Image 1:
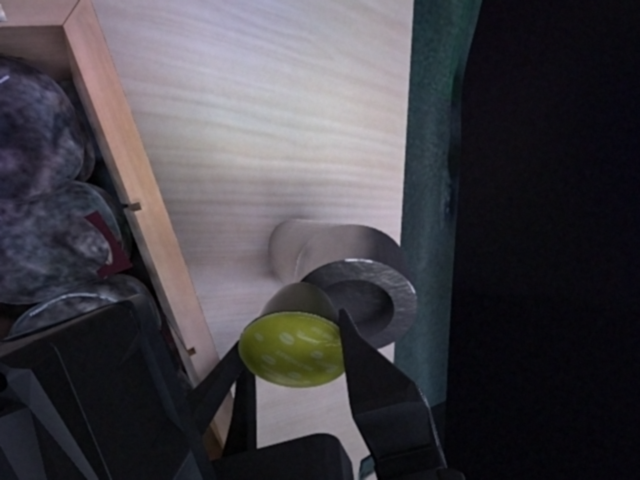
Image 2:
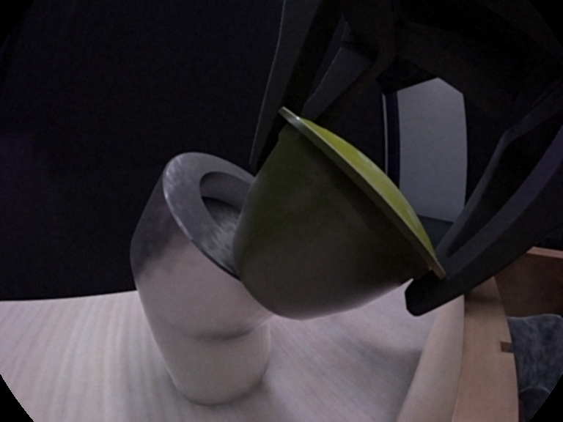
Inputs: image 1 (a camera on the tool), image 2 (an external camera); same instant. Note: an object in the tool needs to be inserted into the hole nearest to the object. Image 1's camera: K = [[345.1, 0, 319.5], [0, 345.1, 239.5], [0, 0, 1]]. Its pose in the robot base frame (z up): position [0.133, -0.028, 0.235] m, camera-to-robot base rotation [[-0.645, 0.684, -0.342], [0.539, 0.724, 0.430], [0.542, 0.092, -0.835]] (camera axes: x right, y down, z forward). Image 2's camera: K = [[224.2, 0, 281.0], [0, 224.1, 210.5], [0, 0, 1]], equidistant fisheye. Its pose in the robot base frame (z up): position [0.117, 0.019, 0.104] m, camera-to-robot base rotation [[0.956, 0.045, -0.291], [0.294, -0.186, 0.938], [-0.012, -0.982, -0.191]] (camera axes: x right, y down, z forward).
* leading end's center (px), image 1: (301, 301)
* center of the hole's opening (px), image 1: (353, 311)
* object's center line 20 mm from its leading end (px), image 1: (298, 329)
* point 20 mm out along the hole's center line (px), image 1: (354, 339)
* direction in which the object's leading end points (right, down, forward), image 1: [0.03, -0.55, 0.84]
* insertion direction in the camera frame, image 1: [0.04, -0.53, 0.84]
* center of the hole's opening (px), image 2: (252, 211)
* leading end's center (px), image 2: (273, 276)
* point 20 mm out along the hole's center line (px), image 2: (287, 171)
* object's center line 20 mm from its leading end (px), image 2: (324, 229)
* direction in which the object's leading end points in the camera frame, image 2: [-0.65, 0.69, 0.32]
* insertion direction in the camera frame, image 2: [-0.64, 0.69, 0.34]
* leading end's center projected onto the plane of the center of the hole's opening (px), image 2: (273, 276)
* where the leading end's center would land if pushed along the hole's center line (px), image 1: (301, 300)

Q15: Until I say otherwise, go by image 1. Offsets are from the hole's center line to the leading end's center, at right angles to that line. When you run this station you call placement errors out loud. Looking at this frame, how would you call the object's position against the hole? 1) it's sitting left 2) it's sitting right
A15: 1

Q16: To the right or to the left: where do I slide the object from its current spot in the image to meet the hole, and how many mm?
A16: To the right, 28.8 mm

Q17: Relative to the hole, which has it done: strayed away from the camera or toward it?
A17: toward

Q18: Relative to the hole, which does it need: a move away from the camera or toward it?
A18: away

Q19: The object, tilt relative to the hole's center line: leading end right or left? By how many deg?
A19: left, 0.5°
